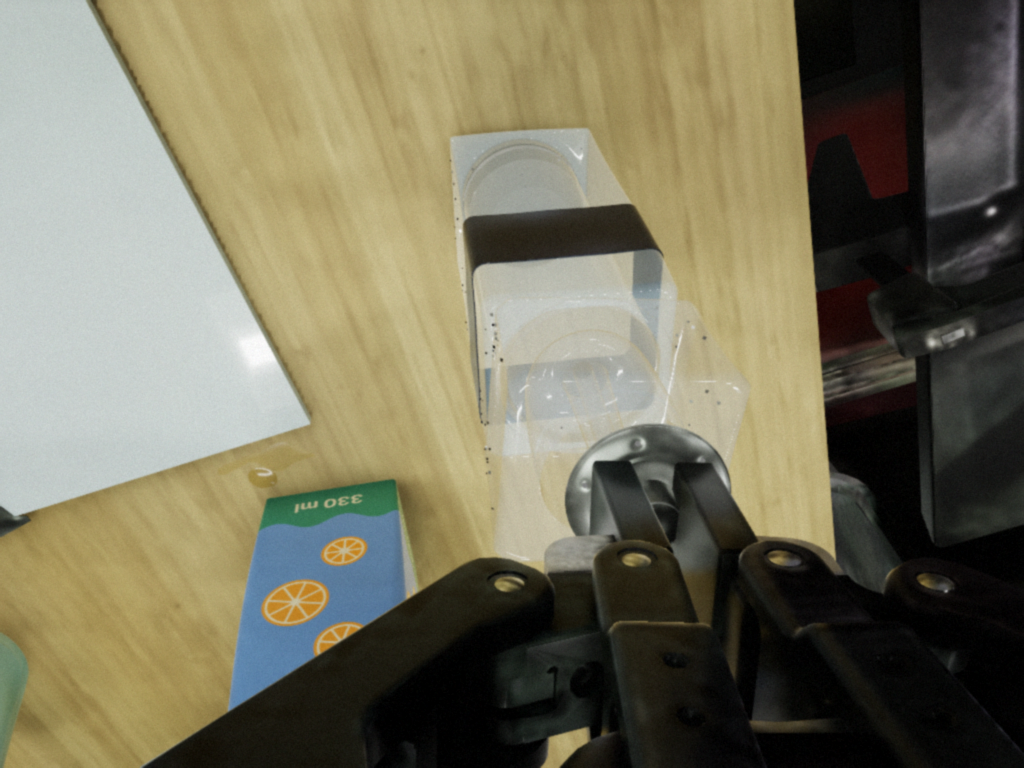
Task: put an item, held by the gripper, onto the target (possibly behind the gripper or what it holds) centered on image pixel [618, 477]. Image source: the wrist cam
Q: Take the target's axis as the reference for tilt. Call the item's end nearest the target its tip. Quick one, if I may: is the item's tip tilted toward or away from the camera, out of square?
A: Away

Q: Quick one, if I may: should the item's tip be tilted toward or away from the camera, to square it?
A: Toward

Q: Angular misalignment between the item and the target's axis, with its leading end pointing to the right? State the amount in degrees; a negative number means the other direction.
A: 2

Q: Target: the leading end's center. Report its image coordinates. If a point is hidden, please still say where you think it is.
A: x=647, y=497

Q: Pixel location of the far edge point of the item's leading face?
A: x=669, y=561

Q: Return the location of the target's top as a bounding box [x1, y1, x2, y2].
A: [494, 378, 756, 565]

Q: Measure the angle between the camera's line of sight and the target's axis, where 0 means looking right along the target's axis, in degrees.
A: 41 degrees

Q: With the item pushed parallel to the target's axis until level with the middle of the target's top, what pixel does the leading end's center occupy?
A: x=639, y=474

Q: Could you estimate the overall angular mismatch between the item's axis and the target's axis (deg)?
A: 11 degrees
